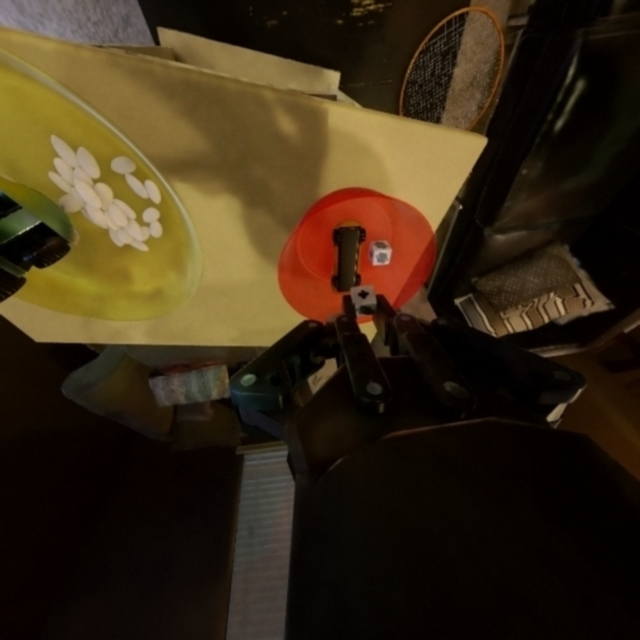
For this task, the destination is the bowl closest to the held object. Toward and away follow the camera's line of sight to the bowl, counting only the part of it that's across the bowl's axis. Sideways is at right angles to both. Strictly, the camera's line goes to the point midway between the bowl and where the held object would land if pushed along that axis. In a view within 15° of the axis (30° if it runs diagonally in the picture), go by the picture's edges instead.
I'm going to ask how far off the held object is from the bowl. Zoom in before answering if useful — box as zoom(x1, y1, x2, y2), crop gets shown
zoom(200, 100, 530, 430)
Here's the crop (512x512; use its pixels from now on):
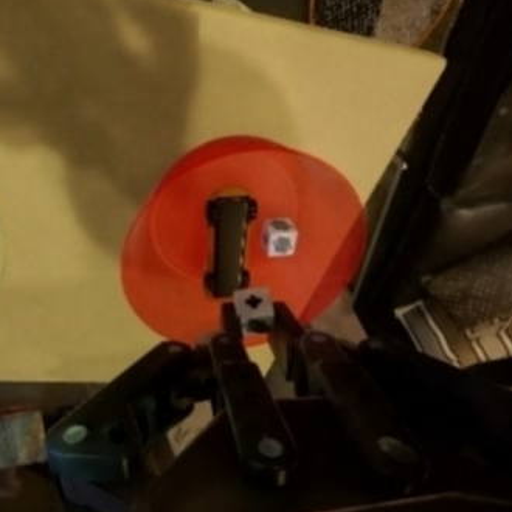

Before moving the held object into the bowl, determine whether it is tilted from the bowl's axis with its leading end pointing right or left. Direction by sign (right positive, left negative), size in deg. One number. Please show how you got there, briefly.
Leading end at [251, 297]
10 mm back along its center line: [253, 315]
If it were straight, that would be at [255, 313]
The difference has a component of 2.9 px left
At about 2.25 px/mm, that's 2.9 / 2.25 = 1.3 mm
Its back end leans asin(1.3 / 10) = 7° that way, so its leading end points right
So: 7

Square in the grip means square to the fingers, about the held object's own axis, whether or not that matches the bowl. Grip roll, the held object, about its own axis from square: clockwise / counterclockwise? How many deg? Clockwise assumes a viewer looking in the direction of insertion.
9° counterclockwise

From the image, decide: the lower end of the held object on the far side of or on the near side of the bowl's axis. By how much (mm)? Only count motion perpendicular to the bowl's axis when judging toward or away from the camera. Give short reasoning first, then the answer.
Leading end at [251, 297], bowl at [242, 274]
Gap along the axis ≈ 17.3 mm
Pushed straight in, it lands at [243, 274]
Its miss has a component of 0.5 px to the far side
Scale that way ≈ 1.51 px/mm
Offset = 0.5 / 1.51 = 0.3 mm
So: 0.3 mm to the far side

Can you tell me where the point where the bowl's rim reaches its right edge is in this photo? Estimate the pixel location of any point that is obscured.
[363, 231]

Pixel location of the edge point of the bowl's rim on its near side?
[205, 163]

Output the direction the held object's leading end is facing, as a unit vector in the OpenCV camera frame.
[-0.03, -0.87, 0.50]

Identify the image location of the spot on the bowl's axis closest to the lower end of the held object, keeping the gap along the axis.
[249, 297]
